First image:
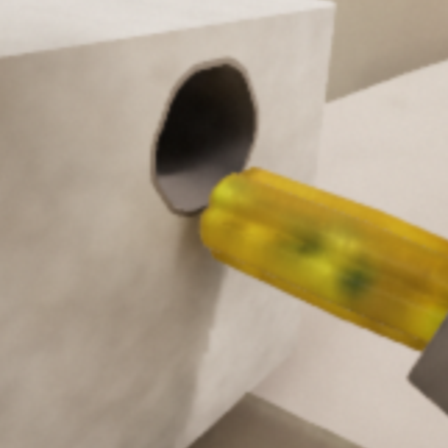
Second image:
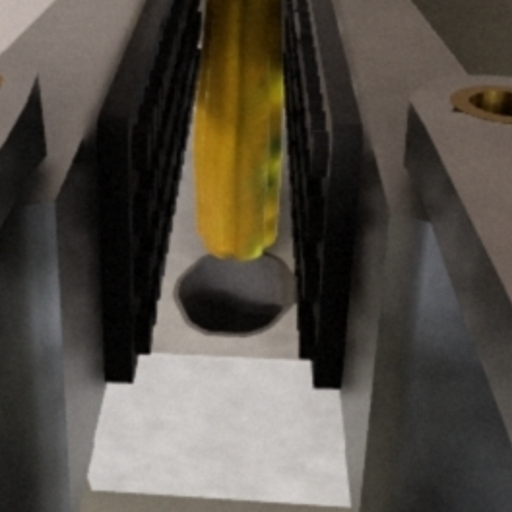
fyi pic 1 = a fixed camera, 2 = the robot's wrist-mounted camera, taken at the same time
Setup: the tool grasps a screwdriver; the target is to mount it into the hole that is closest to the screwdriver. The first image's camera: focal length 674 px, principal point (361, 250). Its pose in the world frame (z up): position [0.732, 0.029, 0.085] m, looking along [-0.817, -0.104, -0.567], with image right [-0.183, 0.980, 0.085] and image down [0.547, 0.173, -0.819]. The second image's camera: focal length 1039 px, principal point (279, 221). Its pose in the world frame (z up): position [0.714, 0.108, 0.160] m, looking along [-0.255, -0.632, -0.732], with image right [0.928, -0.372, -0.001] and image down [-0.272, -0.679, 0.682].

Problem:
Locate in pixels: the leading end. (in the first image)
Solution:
(228, 212)
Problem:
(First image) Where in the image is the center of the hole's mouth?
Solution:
(210, 142)
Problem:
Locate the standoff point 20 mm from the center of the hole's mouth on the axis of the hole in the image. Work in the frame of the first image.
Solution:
(359, 194)
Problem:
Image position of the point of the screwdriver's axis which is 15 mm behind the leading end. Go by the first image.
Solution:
(325, 253)
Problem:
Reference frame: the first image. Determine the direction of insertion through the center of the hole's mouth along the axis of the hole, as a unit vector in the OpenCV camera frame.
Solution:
[-0.88, -0.33, 0.35]
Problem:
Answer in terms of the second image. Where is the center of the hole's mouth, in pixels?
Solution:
(235, 289)
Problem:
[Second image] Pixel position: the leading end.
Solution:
(236, 239)
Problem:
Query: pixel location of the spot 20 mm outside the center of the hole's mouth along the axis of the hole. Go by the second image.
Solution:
(222, 192)
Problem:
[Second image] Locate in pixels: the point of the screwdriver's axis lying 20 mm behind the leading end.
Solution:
(239, 146)
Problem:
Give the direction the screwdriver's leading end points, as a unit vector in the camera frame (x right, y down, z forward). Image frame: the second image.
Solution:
[-0.05, 0.69, 0.72]
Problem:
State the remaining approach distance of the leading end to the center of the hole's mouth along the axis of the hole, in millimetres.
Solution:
2.5 mm
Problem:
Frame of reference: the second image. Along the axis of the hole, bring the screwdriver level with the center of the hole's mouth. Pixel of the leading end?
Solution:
(238, 250)
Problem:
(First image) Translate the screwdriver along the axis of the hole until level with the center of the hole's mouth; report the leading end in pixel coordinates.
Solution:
(212, 206)
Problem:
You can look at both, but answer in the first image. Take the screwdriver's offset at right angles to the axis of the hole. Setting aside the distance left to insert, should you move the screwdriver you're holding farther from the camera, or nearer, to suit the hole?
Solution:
Nearer
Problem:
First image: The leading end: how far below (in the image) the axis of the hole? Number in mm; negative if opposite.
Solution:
7.1
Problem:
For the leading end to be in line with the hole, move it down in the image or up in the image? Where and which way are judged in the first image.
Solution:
Up
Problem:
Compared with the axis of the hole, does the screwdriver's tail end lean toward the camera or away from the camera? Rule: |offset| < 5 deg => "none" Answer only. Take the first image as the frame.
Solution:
Toward
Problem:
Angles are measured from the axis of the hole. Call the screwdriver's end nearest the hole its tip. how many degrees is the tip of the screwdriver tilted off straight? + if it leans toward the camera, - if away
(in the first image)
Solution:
-8°
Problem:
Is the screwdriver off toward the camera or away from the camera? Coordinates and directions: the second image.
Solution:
away from the camera
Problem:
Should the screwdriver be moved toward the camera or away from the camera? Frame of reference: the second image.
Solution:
toward the camera
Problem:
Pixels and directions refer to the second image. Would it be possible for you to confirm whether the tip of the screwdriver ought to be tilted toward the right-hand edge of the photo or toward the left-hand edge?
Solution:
It ought to be tilted toward the right-hand edge.
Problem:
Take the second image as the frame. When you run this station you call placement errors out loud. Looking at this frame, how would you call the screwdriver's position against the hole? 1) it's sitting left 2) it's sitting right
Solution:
2
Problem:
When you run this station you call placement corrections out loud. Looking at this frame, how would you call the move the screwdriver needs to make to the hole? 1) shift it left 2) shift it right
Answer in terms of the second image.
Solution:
1
